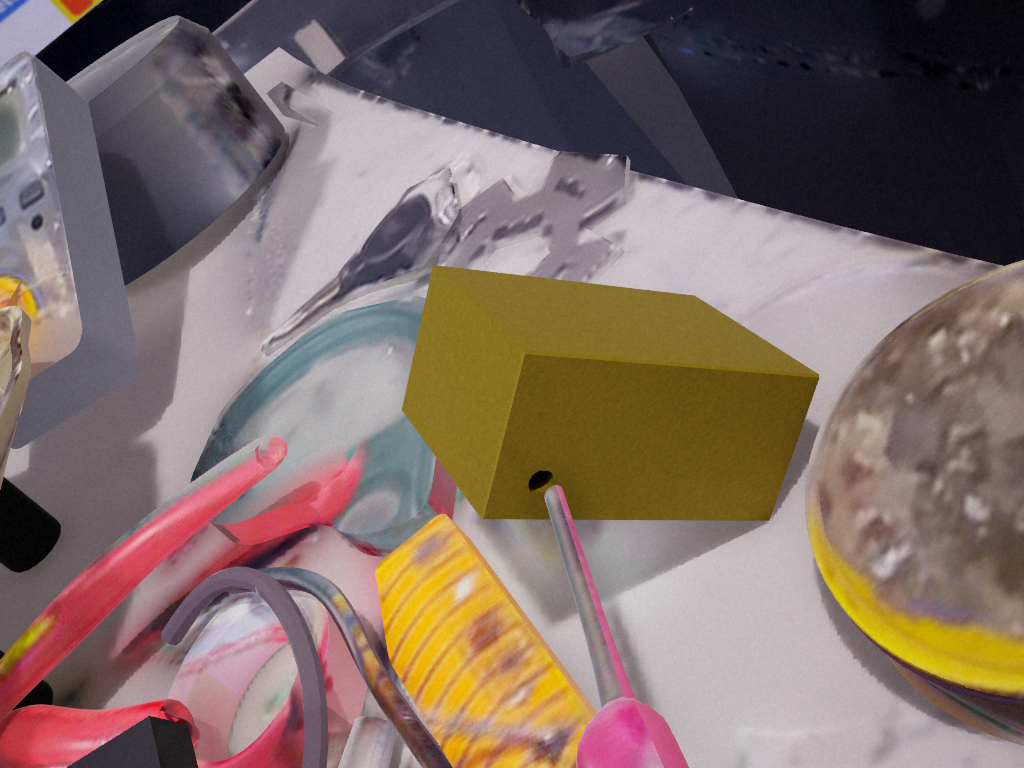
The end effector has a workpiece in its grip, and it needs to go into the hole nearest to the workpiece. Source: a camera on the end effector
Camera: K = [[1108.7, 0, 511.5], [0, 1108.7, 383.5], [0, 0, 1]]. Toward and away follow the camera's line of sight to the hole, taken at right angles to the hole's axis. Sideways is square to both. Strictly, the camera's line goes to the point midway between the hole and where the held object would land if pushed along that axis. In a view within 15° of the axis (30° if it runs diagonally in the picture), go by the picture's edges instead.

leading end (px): [553, 493]
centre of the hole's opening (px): [540, 481]
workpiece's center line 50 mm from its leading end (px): [623, 689]
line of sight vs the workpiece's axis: 38°
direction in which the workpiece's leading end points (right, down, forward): [-0.18, -0.49, 0.85]
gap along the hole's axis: 5.1 mm
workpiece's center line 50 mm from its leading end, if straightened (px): [695, 655]
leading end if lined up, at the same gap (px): [552, 494]
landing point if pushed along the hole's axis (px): [542, 480]
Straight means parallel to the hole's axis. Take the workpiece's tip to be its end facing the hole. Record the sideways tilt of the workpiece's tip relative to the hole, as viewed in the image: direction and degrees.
Right, 13°
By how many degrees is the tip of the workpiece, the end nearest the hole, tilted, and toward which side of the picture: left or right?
13° to the right
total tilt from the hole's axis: 14°
